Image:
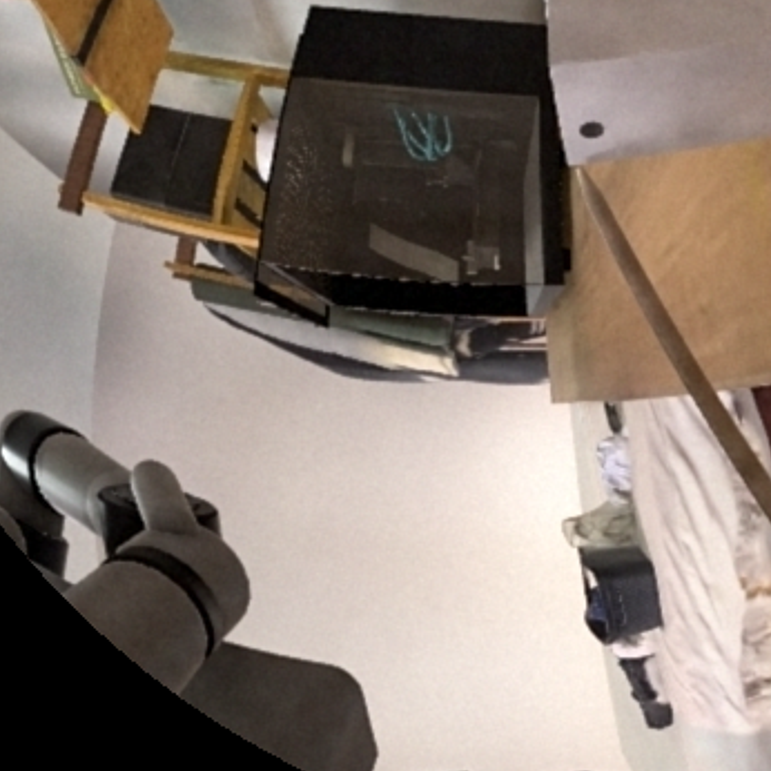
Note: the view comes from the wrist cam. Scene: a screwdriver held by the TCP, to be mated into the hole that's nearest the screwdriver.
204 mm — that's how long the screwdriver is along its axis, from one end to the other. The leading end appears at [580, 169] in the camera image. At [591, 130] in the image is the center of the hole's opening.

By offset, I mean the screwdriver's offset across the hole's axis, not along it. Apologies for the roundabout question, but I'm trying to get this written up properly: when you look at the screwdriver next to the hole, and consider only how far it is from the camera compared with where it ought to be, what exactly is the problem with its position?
It's too far from the camera
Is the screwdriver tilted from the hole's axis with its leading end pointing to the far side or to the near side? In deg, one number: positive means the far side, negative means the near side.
-1
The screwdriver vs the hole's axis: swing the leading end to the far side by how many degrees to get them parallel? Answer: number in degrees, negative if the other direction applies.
1
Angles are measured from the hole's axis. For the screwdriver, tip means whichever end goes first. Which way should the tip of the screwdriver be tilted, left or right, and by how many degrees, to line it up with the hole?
Right, 17 degrees
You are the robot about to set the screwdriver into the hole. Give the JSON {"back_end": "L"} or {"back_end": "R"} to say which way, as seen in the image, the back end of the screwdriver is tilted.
{"back_end": "R"}
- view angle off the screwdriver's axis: 55 degrees
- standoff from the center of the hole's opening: 2.2 mm
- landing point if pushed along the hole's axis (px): [579, 161]
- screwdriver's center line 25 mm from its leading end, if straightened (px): [592, 271]
